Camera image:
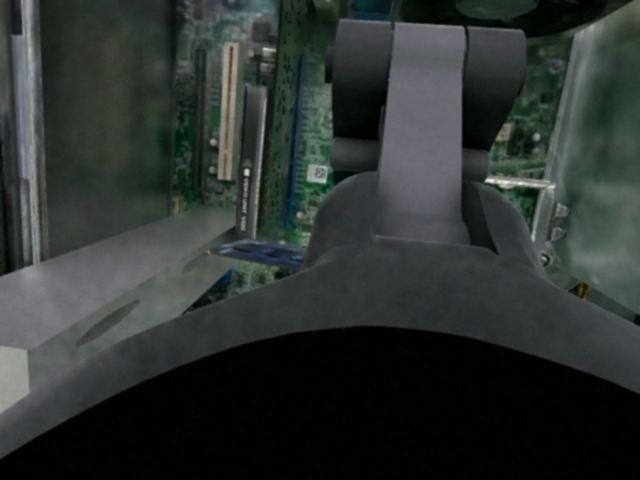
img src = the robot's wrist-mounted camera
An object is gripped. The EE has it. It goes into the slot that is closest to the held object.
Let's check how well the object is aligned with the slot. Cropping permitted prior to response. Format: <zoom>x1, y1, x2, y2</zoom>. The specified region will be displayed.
<zoom>130, 180, 350, 400</zoom>
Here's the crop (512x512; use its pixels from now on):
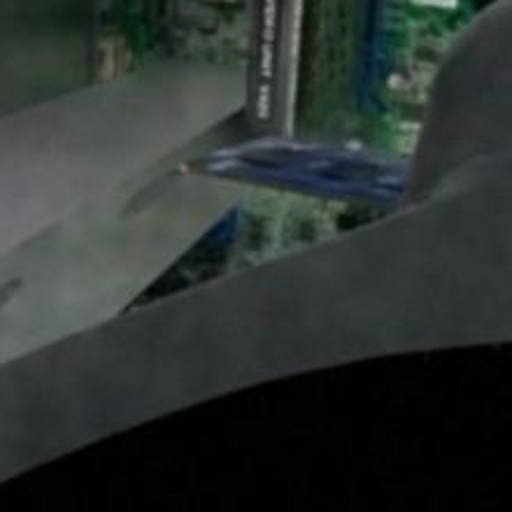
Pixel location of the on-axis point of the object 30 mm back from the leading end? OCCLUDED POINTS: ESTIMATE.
(374, 178)
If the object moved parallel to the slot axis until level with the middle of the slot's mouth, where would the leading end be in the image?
(162, 142)
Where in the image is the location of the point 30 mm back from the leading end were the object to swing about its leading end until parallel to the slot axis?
(387, 171)
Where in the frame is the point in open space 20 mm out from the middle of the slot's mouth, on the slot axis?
(258, 205)
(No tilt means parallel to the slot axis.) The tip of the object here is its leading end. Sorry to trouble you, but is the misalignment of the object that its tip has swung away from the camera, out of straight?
Yes
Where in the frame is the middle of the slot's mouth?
(153, 191)
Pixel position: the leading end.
(229, 151)
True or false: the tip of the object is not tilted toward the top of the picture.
False
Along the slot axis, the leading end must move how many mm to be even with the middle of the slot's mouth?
13 mm
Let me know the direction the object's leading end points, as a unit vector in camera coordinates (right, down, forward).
[-0.93, -0.16, 0.34]
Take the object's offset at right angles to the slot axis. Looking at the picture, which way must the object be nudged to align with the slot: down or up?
Down
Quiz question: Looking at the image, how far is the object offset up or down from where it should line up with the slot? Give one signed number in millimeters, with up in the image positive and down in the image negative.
+9 mm
